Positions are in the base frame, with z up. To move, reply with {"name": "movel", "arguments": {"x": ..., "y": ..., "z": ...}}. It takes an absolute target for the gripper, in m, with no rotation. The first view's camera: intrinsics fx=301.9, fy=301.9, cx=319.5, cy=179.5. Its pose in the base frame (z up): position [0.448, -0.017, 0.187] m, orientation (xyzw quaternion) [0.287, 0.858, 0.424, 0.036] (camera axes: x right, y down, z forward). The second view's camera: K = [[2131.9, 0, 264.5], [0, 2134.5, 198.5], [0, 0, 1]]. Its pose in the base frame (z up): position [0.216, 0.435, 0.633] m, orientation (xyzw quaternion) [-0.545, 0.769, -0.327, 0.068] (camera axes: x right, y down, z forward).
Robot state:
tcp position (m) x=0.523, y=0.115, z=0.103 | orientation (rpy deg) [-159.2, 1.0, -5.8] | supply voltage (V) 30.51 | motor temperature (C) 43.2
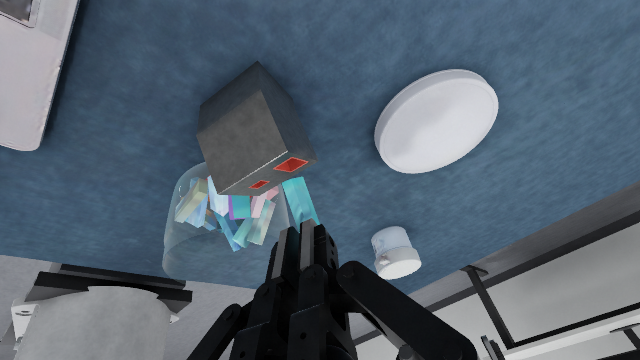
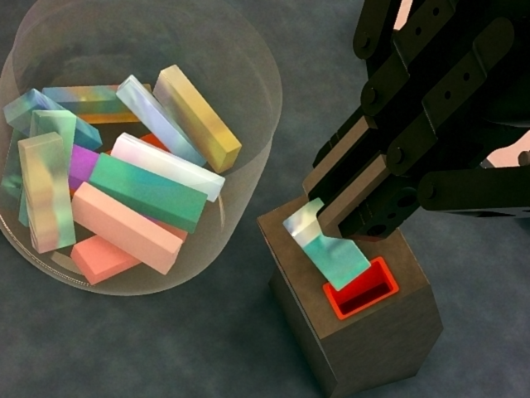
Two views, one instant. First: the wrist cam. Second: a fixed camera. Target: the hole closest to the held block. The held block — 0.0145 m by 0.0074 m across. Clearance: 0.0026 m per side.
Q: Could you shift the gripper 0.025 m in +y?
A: {"name": "movel", "arguments": {"x": 0.523, "y": 0.140, "z": 0.103}}
